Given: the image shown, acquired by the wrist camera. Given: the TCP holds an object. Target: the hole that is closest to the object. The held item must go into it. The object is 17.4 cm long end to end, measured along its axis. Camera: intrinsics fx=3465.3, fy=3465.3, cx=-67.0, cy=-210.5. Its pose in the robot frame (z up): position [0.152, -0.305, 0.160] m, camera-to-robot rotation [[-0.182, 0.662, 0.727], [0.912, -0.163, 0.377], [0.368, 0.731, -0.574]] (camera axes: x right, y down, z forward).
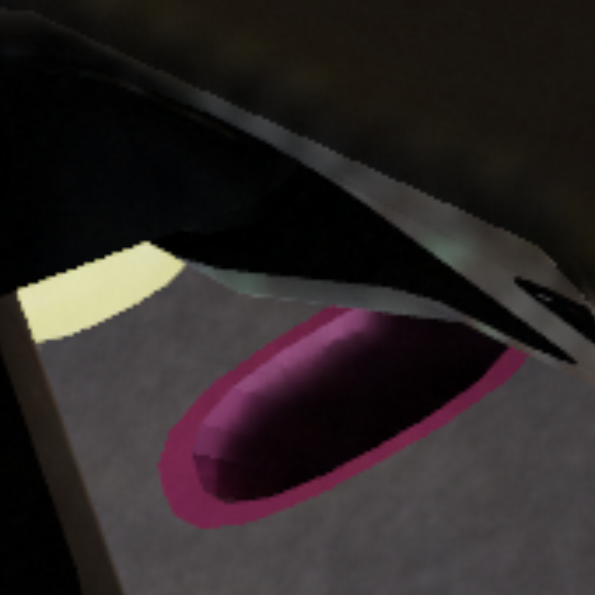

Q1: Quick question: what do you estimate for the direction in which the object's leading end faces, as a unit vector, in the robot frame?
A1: [0.71, 0.69, 0.14]
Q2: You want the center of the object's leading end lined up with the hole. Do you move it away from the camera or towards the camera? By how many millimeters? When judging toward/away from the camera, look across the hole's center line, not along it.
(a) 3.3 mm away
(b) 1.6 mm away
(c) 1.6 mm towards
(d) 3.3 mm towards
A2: d
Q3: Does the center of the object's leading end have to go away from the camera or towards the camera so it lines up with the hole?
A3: Towards
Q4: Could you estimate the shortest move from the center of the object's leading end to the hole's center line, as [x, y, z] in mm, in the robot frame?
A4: [-1.0, 0.8, 3.3]
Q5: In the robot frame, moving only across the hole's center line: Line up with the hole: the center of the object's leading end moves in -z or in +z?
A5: +z
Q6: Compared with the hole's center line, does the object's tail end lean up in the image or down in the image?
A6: Up
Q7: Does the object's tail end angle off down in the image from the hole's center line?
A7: No
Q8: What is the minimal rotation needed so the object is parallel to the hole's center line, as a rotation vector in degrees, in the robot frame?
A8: [-6, 5, 8]
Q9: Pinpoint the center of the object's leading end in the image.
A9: (121, 294)
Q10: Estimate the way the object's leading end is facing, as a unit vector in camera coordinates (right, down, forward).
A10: [0.55, 0.46, 0.70]
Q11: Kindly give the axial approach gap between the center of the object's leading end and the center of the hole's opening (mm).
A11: 22.2 mm
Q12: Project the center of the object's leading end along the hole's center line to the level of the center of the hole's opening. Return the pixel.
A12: (315, 352)
